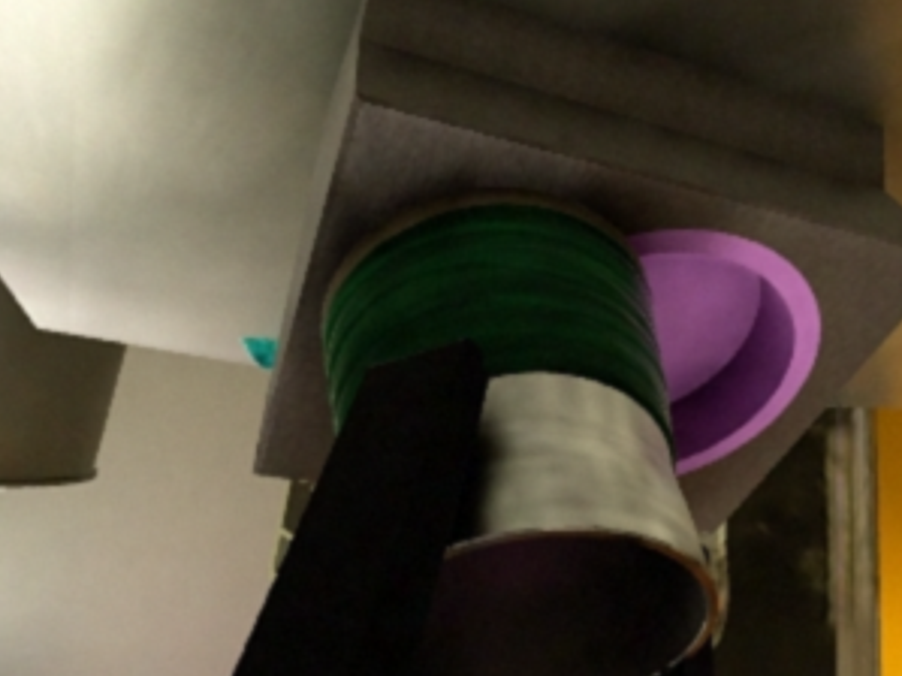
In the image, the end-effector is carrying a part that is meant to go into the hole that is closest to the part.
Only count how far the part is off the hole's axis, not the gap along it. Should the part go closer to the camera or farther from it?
Farther

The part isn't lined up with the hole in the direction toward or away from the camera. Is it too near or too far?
Too near

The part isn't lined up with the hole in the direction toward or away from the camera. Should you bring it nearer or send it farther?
Farther

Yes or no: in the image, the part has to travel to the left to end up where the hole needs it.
No
